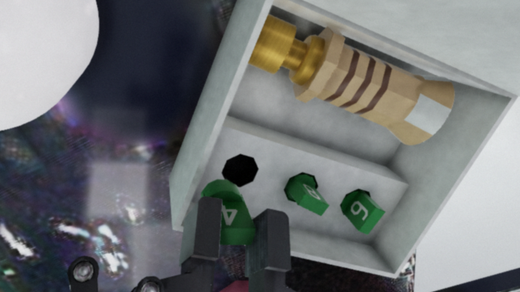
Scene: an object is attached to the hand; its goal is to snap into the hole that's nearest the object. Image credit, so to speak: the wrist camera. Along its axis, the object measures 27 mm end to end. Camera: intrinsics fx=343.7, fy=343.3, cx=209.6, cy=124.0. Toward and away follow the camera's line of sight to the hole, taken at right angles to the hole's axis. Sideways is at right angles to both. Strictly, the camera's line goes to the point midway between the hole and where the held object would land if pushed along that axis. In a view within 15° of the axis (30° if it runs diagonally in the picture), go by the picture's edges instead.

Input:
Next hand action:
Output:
Shift the object 12.7 mm right and 12.7 mm to the far side. Then push it straight in.
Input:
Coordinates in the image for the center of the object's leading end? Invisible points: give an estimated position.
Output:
(219, 194)
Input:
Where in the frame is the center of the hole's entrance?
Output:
(240, 170)
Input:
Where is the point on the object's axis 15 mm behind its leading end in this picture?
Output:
(225, 215)
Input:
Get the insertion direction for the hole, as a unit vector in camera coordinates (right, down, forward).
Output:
[-0.15, -0.35, 0.92]
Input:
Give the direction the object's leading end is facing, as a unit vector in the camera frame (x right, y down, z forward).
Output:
[-0.13, -0.33, 0.93]
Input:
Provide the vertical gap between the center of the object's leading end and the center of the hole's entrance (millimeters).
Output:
31.6
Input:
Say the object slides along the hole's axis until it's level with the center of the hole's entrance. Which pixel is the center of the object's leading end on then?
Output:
(208, 159)
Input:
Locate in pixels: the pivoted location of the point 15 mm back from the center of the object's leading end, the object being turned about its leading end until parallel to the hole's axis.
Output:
(226, 216)
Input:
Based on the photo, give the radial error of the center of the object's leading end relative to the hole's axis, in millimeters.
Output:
17.9
